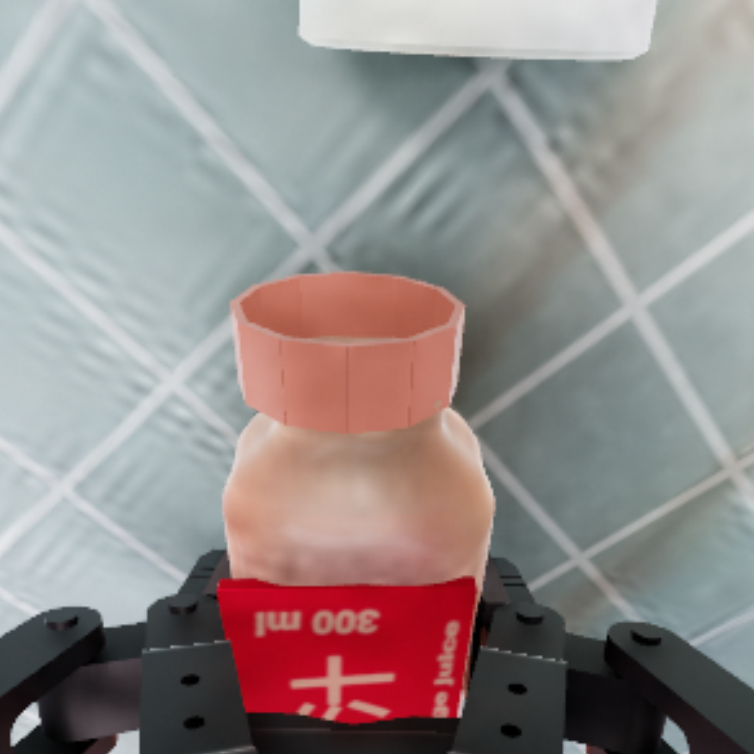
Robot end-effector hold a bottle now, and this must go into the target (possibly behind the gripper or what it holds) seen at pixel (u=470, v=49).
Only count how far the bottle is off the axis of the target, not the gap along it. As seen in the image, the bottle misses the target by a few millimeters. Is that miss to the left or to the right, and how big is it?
To the left, 15 mm

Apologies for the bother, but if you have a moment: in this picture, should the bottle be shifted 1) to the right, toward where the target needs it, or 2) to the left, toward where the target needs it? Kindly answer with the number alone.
1

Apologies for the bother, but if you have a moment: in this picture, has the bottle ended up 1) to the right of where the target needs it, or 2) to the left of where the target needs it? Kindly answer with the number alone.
2
